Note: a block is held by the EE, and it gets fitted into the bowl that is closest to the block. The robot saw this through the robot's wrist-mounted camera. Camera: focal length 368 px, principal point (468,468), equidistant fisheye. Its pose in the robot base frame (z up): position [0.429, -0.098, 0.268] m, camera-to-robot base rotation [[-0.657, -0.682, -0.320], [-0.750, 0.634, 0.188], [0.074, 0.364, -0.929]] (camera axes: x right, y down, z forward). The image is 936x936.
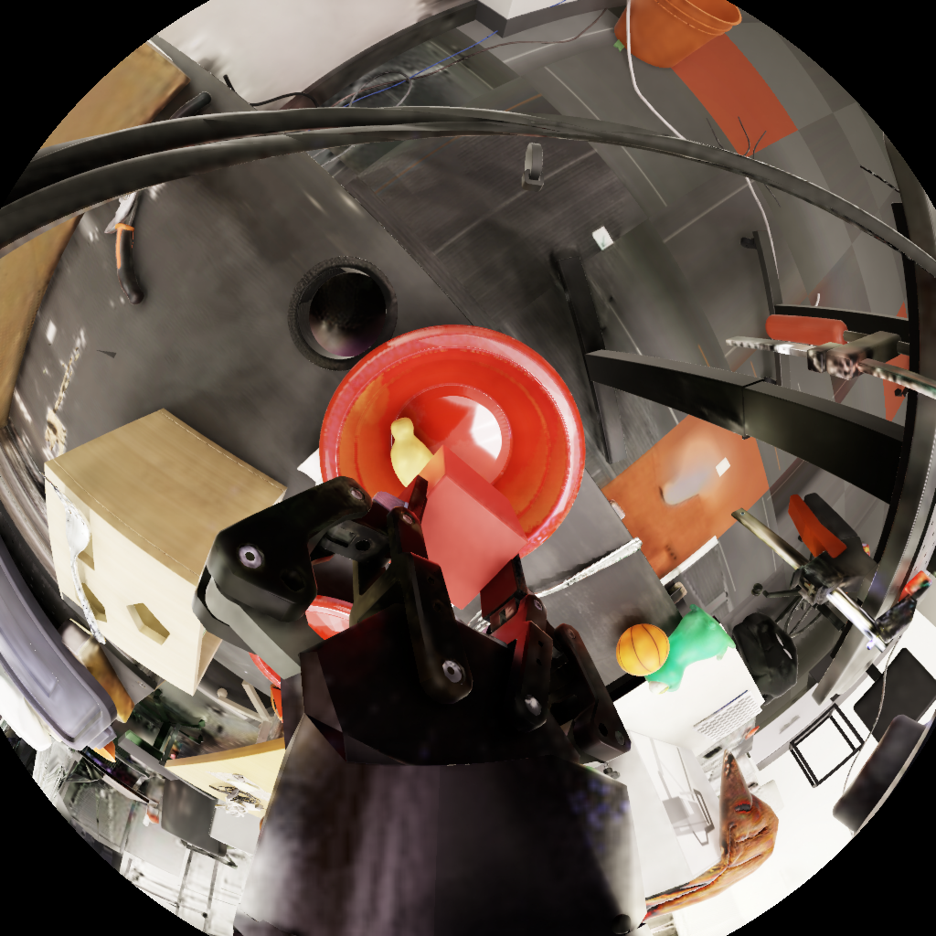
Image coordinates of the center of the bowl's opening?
(453,470)
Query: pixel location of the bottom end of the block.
(449,504)
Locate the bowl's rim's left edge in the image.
(339,479)
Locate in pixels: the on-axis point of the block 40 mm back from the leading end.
(451,541)
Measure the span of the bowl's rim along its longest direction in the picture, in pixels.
228 px
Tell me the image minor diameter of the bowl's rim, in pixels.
213 px
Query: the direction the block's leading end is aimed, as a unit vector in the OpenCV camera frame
[-0.07, -0.32, 0.95]
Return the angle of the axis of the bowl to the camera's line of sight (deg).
22 degrees
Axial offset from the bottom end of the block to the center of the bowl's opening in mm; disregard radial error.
37 mm
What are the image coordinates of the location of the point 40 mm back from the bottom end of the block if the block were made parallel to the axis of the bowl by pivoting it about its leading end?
(452,544)
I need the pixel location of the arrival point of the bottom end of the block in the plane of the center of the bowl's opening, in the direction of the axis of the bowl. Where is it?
(448,478)
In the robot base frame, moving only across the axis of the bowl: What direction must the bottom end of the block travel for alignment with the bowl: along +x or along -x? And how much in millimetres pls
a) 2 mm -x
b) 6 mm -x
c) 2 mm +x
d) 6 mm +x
c
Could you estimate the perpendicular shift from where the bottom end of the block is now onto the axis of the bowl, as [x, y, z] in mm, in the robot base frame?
[1.8, -5.9, 0.0]
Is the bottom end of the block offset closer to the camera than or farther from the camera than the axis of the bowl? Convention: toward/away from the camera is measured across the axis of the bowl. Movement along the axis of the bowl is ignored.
farther
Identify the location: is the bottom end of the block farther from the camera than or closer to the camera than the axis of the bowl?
farther
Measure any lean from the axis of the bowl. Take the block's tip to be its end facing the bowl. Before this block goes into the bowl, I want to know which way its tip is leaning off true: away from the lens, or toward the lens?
Away from the lens
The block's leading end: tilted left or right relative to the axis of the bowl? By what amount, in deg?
0 degrees
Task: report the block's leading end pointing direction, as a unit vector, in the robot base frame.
[-0.04, 0.03, -1.00]
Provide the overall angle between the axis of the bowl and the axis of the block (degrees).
3 degrees
